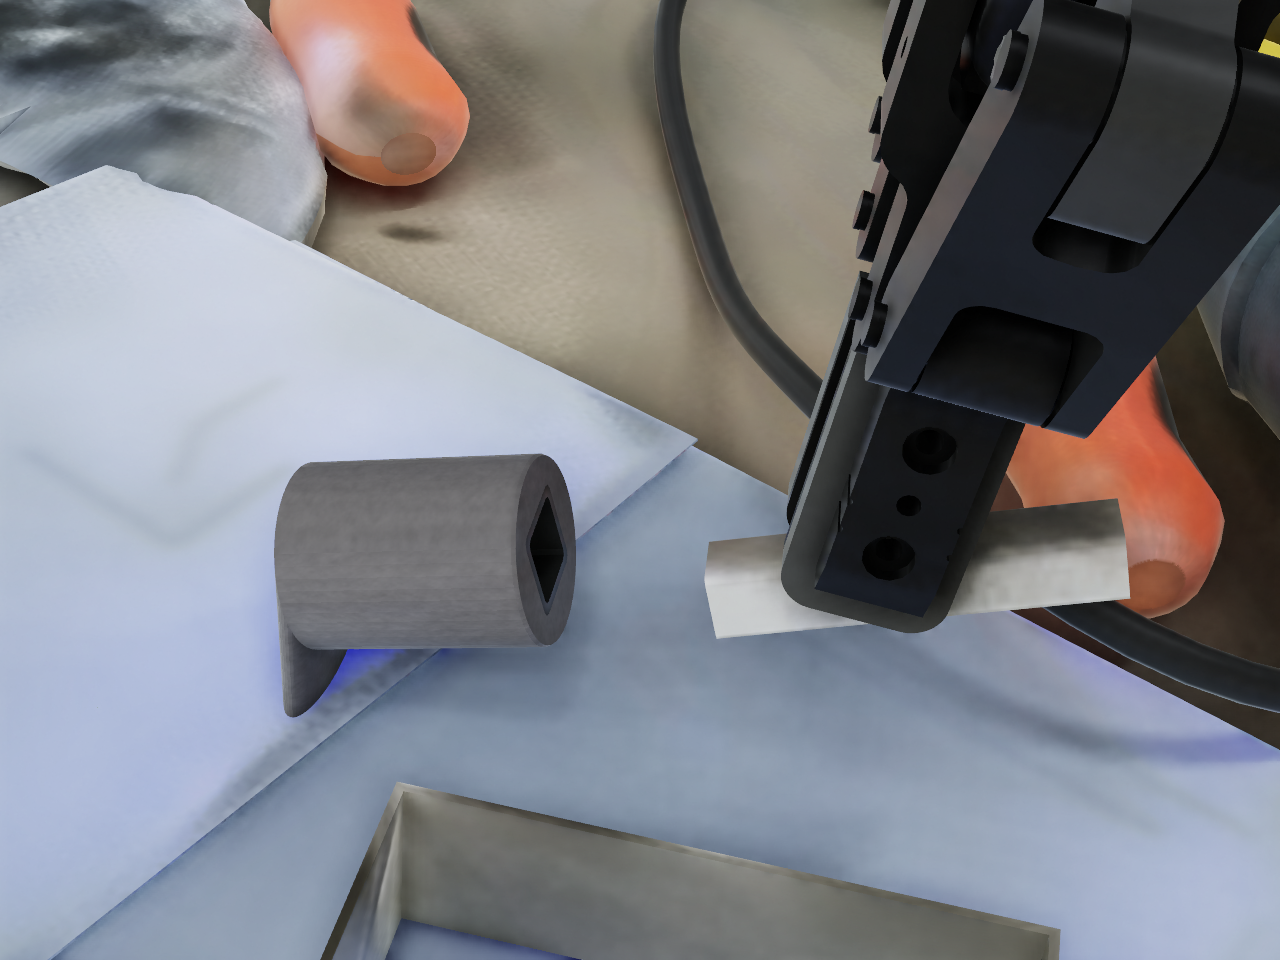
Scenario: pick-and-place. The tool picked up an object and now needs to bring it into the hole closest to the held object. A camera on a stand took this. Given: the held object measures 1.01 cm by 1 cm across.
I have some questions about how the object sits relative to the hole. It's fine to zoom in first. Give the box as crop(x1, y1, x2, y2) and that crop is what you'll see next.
crop(410, 360, 820, 770)
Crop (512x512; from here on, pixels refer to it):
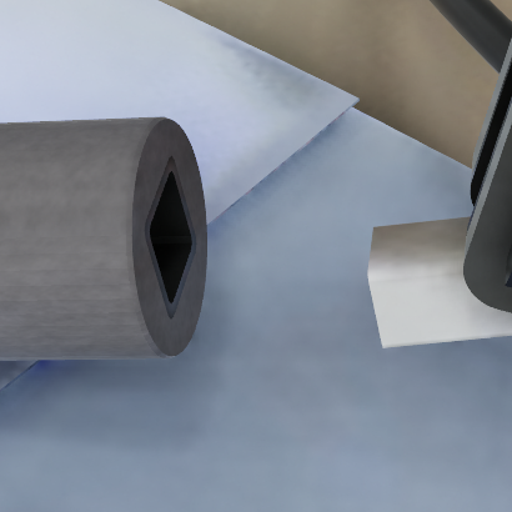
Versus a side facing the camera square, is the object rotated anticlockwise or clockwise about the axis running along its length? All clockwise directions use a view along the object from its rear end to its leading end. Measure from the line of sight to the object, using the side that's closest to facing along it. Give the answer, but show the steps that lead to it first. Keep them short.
Across its leading end, its midline runs from [370, 248] to [386, 324]
Square to the camera, that would run from [373, 240] to [383, 333]
So it's rolled about 34° anticlockwise
Final answer: anticlockwise
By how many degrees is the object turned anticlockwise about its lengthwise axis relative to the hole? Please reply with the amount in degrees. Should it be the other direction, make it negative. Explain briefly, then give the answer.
Across its leading end, its midline runs from [370, 248] to [386, 324]
Matched to the hole, that would run from [370, 251] to [386, 321]
So it's rolled about 6° clockwise
Final answer: -6
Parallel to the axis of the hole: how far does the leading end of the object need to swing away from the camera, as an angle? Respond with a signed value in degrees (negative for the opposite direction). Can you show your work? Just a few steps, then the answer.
If it were straight, the object would be seen about 76° from end-on
It's seen about 81° from end-on
Its rear end leans 81 - 76 = 5° further from the camera, so its leading end points nearer to the camera
Final answer: 5
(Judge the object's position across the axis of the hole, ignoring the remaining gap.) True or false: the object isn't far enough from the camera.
True
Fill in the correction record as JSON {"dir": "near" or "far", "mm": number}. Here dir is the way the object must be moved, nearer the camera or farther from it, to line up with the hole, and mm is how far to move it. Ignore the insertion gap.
{"dir": "far", "mm": 5.1}
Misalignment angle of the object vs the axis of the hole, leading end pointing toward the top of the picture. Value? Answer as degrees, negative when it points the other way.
-5
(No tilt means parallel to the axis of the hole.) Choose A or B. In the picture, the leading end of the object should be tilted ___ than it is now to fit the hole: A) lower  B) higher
B
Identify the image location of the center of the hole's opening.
[171, 237]
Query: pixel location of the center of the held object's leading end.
[378, 287]
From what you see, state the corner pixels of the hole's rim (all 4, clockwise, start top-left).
[171, 166], [193, 243], [171, 308], [148, 230]
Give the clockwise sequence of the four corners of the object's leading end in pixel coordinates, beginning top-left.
[373, 223], [389, 298], [383, 351], [367, 275]
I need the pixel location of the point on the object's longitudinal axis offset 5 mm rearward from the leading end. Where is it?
[424, 282]
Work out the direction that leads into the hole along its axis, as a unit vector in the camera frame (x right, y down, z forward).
[-0.96, 0.03, 0.27]
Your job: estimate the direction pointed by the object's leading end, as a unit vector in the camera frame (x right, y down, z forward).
[-0.98, 0.11, 0.18]
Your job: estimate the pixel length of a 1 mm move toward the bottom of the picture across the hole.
8.9
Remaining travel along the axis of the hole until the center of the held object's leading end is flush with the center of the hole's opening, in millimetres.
25.2 mm
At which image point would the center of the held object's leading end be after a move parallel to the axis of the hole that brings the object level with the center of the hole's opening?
[157, 290]
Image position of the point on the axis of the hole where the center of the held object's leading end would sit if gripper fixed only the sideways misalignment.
[388, 232]
